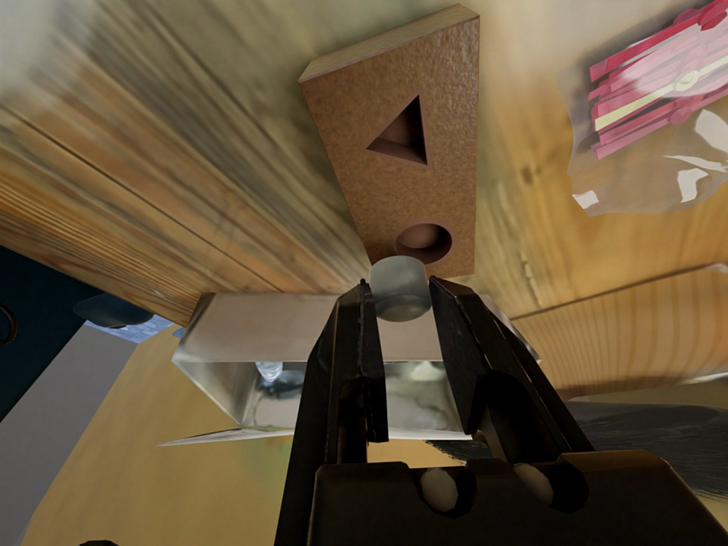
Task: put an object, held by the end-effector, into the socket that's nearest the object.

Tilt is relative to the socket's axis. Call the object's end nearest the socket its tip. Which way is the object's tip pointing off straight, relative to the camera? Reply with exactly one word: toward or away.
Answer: toward

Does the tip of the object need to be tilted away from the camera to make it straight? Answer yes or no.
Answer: yes

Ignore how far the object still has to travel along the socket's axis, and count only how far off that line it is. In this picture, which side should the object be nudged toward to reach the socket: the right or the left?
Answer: It should be nudged toward the right.

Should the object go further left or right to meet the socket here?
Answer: right

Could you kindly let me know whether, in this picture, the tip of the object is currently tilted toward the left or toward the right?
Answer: The tip is tilted toward the left.

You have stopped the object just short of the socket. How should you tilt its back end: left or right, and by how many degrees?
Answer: Left, 3°

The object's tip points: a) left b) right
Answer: a
